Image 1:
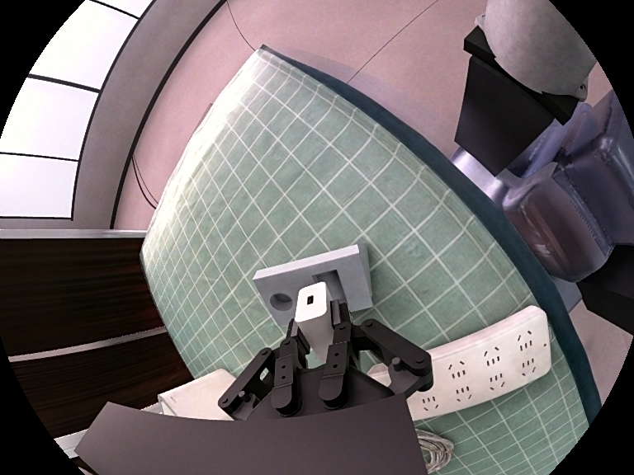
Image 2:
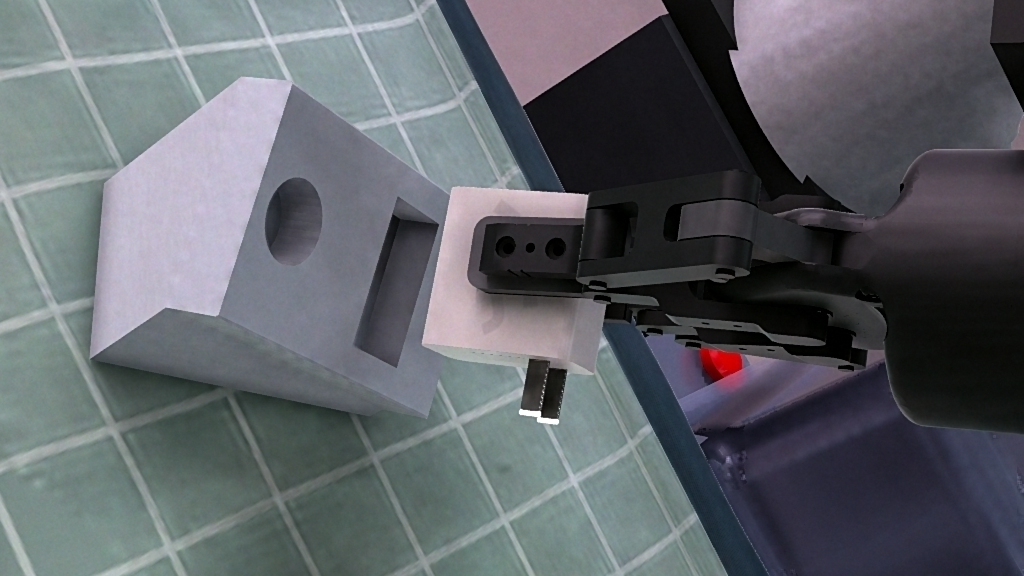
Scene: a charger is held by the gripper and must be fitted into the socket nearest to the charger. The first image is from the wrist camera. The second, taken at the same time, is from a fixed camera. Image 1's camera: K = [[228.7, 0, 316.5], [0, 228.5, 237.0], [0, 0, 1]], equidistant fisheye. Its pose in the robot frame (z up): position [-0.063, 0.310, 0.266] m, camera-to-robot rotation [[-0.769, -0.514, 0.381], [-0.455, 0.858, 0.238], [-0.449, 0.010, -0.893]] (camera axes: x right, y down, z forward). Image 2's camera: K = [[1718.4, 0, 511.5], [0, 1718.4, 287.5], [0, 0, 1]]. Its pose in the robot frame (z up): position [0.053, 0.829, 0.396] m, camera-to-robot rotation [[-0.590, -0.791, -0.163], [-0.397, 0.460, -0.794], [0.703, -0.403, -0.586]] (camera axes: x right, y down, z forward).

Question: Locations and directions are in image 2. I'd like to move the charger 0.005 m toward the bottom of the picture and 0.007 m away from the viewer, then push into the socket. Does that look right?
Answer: No. Tilt the charger's tail end 3° toward the bottom of the picture and 5° toward the viewer, pivoting on its leading end. Twist it 4° clockwise, as seen from its tail end. Then make that move, and guide it straight in.
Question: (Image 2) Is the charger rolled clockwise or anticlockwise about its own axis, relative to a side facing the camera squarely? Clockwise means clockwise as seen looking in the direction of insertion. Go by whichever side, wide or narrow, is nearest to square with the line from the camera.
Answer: Clockwise
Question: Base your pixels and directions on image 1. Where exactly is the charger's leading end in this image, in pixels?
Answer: (321, 305)
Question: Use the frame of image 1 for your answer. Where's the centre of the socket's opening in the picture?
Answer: (331, 291)
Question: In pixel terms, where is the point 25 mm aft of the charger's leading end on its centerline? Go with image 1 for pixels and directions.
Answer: (322, 321)
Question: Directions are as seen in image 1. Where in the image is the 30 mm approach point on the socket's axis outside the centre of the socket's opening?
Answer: (331, 310)
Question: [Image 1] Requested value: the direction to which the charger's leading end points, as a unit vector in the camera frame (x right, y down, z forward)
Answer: [0.01, -0.31, 0.95]
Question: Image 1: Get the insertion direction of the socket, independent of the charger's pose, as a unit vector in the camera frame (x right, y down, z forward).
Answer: [0.05, -0.39, 0.92]
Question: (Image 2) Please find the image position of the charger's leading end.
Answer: (449, 273)
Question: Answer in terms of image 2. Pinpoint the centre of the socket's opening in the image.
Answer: (397, 283)
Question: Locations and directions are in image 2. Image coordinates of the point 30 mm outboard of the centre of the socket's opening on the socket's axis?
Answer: (475, 295)
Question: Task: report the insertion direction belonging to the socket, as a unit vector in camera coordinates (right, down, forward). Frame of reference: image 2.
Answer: [-0.84, -0.13, 0.52]
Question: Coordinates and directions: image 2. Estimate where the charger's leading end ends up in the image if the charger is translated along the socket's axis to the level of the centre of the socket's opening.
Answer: (386, 264)
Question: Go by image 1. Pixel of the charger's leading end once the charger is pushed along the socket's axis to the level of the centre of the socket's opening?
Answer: (322, 290)
